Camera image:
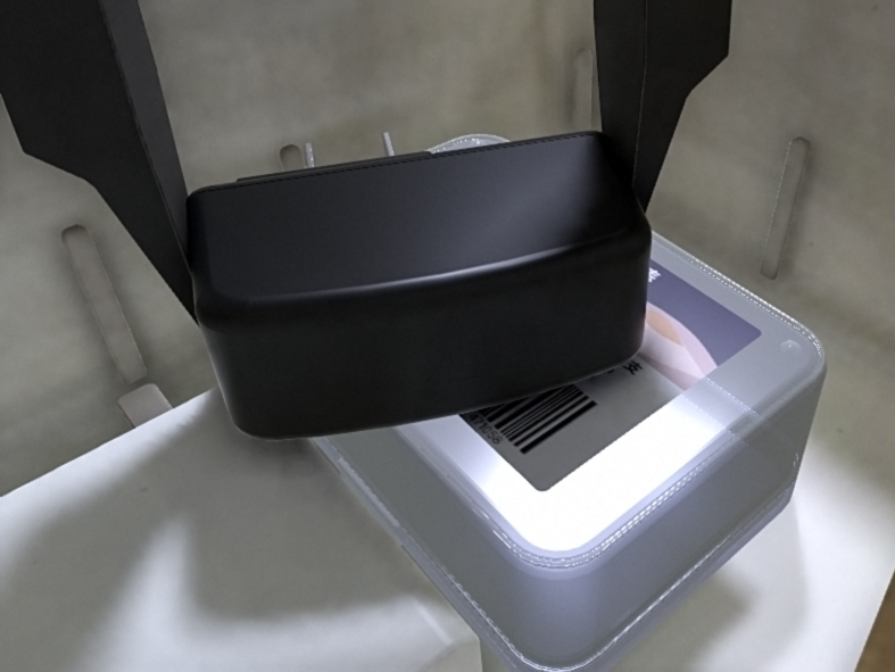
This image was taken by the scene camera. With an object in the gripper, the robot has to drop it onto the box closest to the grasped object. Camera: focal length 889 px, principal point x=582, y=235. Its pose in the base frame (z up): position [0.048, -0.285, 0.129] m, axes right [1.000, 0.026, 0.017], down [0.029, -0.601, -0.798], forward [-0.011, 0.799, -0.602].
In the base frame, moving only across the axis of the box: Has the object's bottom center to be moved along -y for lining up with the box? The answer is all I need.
no

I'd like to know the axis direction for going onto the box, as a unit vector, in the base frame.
[0.00, 0.00, -1.00]

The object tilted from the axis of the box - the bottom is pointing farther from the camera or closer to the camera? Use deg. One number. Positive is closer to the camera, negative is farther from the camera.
-1

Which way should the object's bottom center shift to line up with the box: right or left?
right

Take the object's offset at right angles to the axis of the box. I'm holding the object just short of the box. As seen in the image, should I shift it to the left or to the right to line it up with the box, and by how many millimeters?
To the right, 11.3 mm

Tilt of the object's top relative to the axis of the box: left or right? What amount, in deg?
0°

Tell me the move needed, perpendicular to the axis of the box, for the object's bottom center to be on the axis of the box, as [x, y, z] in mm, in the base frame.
[8.7, 15.6, 0.0]

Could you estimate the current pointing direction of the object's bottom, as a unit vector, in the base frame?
[0.00, 0.01, -1.00]

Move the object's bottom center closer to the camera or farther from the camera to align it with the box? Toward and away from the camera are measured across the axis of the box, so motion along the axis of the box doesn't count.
farther

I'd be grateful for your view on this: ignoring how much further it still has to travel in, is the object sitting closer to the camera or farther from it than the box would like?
closer

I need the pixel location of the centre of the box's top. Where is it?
x=508, y=286

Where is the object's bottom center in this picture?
x=438, y=341

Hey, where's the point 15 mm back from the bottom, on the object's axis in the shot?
x=429, y=262

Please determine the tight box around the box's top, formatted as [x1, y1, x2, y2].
[211, 121, 850, 590]

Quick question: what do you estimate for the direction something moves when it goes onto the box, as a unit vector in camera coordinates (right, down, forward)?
[-0.02, 0.80, 0.60]

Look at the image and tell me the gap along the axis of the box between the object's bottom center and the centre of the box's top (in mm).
2.3

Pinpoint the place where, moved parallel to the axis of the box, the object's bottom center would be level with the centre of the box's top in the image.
x=440, y=353

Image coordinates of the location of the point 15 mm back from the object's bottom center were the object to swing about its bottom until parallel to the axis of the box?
x=429, y=261
